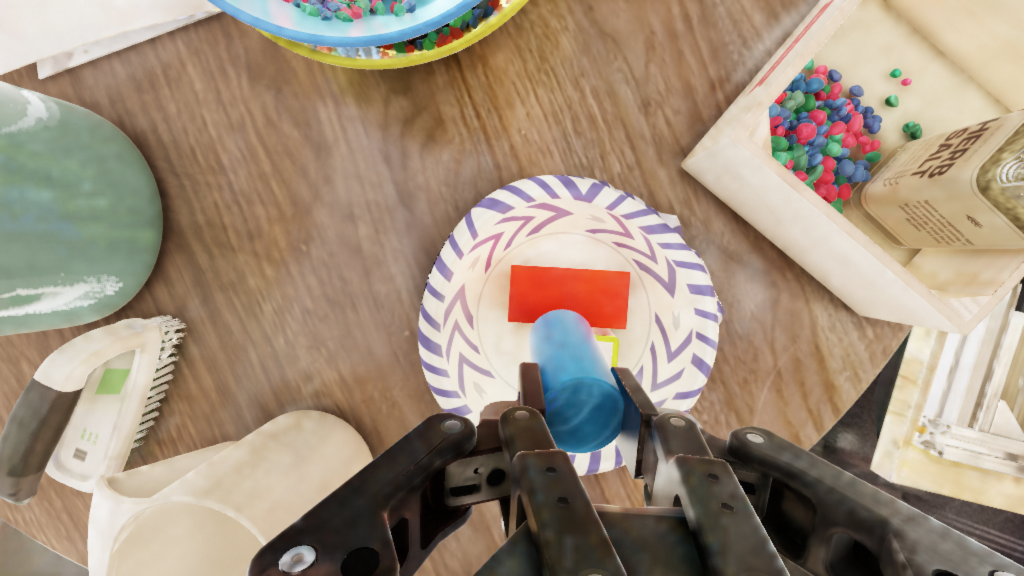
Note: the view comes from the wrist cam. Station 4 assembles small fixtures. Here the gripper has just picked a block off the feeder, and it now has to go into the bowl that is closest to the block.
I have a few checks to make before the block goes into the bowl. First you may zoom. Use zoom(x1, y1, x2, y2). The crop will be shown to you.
zoom(260, 16, 820, 576)
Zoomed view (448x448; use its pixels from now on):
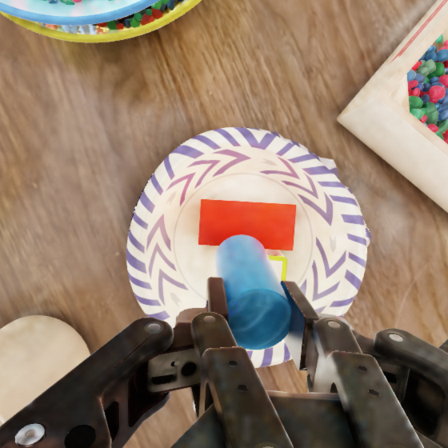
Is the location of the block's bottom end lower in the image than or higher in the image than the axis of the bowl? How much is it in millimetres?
Lower, 0.4 mm
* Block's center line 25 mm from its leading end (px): (246, 279)
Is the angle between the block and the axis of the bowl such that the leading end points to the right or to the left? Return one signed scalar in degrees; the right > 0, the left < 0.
-3
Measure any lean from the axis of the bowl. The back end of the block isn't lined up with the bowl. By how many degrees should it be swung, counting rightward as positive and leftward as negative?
-3°
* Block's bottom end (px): (240, 258)
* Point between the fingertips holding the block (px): (249, 297)
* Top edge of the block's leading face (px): (241, 234)
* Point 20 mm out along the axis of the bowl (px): (245, 258)
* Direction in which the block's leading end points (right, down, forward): [-0.01, -0.31, 0.95]
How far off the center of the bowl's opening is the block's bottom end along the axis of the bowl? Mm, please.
Hard to tell from nearly end-on: roughly 10 to 33 mm. A look from the side would settle it.
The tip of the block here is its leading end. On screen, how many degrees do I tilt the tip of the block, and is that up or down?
14°, down
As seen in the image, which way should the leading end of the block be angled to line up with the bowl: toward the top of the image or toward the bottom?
bottom
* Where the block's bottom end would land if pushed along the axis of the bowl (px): (238, 252)
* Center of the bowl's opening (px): (243, 252)
